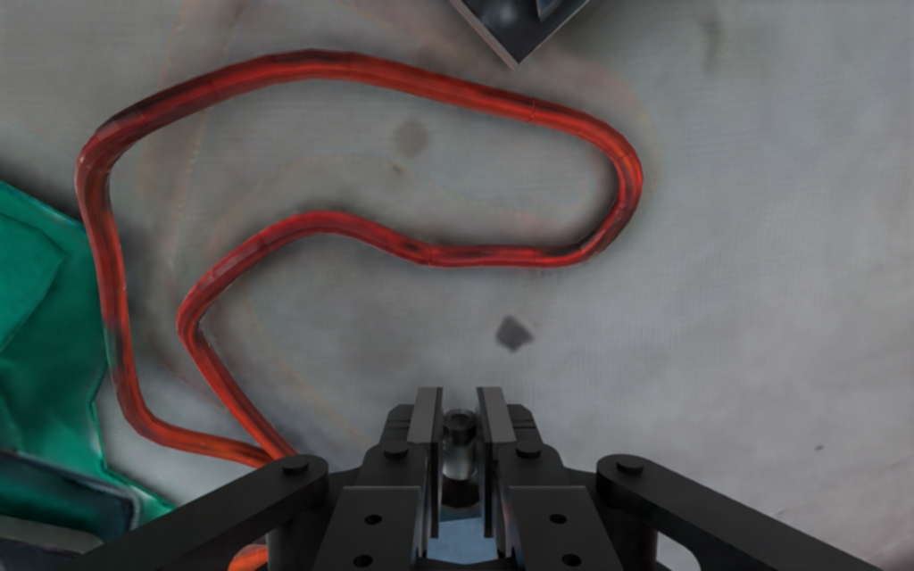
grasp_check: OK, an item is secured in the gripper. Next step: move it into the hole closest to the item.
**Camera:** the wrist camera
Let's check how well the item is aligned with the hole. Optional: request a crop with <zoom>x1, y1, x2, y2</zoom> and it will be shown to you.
<zoom>400, 410, 560, 570</zoom>
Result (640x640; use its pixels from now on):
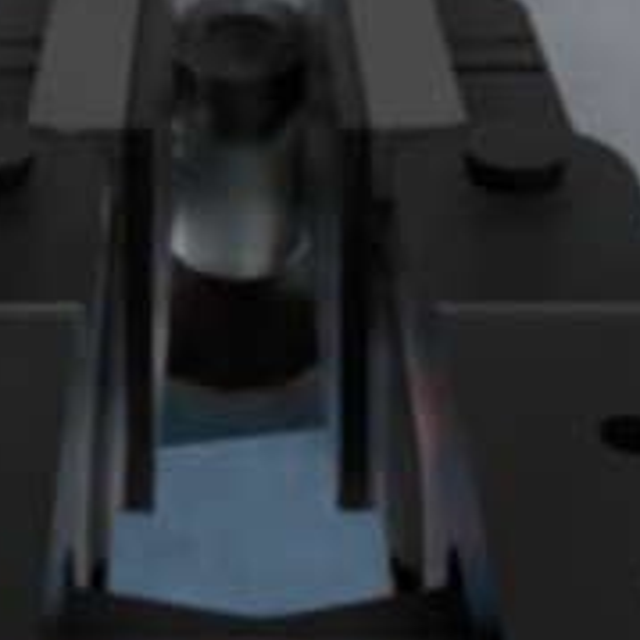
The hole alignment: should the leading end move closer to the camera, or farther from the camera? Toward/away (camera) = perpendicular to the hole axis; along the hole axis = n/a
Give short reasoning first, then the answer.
Leading end at [238, 244], hole at [235, 317]
Gap along the axis ≈ 1.6 mm
Pushed straight in, it lands at [238, 263]
Its miss has a component of 53.4 px farther from the camera
Scale that way ≈ 9.74 px/mm
Offset = 53.4 / 9.74 = 5.5 mm
Final answer: closer
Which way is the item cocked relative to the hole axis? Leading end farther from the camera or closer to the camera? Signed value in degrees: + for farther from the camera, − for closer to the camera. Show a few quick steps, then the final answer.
Leading end at [238, 244]
10 mm back along its center line: [239, 124]
If it were straight, that would be at [238, 123]
The difference has a component of 0.8 px closer to the camera
At about 8.83 px/mm, that's 0.8 / 8.83 = 0.1 mm
Its rear end leans asin(0.1 / 10) = 1° that way, so its leading end points farther from the camera
Final answer: 1
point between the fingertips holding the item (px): [240, 84]
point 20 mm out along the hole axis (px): [236, 65]
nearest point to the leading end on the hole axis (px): [235, 297]
